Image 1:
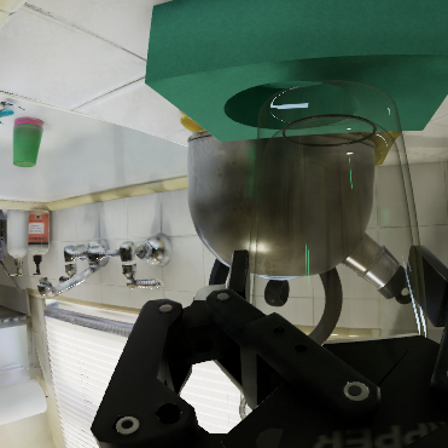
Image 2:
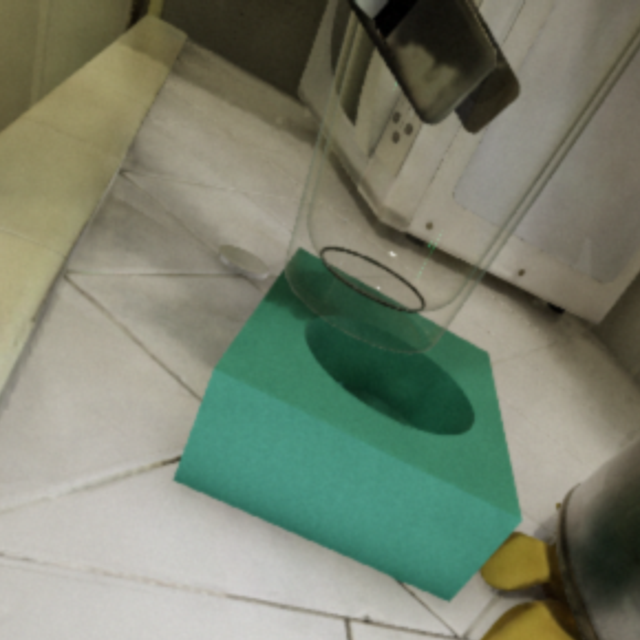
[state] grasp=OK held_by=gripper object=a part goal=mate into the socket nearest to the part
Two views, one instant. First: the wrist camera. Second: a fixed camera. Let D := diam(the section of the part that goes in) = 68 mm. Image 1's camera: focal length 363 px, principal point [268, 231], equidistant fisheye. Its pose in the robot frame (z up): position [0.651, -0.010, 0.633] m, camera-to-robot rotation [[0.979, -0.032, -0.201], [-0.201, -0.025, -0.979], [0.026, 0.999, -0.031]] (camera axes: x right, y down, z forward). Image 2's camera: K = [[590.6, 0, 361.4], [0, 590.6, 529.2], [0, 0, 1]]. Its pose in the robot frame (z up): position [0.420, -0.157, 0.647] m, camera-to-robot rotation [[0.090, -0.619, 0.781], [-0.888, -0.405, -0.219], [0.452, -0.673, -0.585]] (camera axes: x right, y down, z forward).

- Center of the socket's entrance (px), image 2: [393, 372]
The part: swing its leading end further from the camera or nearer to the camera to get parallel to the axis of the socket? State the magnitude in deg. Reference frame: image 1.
1.7° nearer
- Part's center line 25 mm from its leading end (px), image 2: [389, 246]
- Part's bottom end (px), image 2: [359, 309]
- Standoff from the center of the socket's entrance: 7.9 mm
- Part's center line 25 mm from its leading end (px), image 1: [330, 158]
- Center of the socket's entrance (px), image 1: [291, 109]
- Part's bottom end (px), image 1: [327, 107]
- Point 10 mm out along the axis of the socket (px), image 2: [406, 349]
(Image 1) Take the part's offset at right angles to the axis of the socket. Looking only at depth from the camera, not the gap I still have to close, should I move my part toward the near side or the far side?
Toward the far side.
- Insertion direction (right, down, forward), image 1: [-0.03, -1.00, 0.03]
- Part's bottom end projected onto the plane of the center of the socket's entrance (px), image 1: [326, 91]
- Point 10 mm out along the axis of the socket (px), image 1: [292, 127]
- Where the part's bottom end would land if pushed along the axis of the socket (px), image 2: [350, 327]
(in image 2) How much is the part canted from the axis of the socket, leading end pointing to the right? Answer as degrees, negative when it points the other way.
1.7
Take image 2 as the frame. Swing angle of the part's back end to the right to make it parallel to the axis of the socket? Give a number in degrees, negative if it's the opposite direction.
1.7
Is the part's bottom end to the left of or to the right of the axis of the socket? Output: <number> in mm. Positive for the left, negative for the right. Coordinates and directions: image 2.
22.2
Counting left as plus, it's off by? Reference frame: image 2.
22.2 mm
